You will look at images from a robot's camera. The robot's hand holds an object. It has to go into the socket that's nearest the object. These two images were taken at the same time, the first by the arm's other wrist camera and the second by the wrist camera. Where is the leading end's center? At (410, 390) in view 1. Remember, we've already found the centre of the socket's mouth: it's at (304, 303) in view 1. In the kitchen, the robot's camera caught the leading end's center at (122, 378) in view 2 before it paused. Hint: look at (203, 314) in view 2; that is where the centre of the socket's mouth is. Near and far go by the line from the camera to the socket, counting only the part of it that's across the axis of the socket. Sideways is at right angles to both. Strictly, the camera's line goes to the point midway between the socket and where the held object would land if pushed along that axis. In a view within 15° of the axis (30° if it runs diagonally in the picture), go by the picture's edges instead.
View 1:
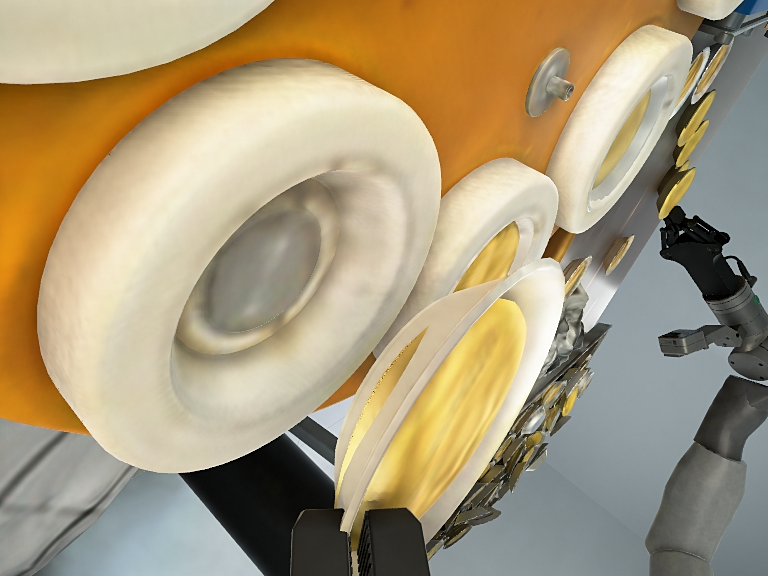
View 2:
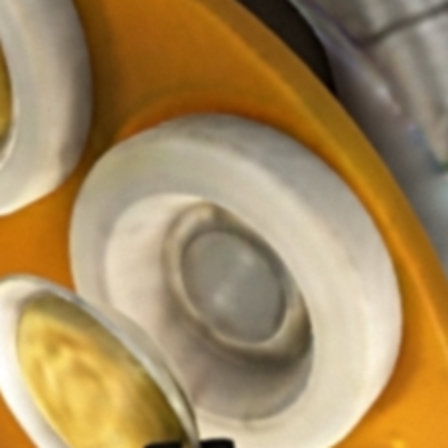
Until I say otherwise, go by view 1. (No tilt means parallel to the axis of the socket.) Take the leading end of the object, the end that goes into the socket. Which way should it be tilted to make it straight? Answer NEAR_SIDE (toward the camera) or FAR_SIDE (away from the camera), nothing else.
NEAR_SIDE
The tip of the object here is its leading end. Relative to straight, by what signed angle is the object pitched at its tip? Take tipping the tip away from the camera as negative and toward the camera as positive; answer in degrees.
-4.1°
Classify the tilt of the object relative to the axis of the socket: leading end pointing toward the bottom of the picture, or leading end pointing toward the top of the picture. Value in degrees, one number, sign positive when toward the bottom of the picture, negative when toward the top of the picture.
+4.7
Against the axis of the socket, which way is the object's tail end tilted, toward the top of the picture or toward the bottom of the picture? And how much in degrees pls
up, 4.7 degrees
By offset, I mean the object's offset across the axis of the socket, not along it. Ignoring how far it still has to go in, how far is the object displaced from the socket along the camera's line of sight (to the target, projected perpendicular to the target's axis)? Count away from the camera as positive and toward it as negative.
-0.9 mm
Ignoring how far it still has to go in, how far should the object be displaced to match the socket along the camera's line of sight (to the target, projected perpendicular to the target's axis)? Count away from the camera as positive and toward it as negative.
+0.9 mm
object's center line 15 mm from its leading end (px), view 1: (469, 431)
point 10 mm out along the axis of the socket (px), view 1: (332, 326)
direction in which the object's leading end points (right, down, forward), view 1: [-0.76, -0.45, 0.48]
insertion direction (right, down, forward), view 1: [-0.73, -0.54, 0.42]
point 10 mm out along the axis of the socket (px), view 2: (181, 330)
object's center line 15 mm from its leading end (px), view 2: (81, 412)
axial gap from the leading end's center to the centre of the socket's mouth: 34.5 mm
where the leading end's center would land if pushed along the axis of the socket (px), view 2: (204, 317)
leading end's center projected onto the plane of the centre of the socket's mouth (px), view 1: (303, 301)
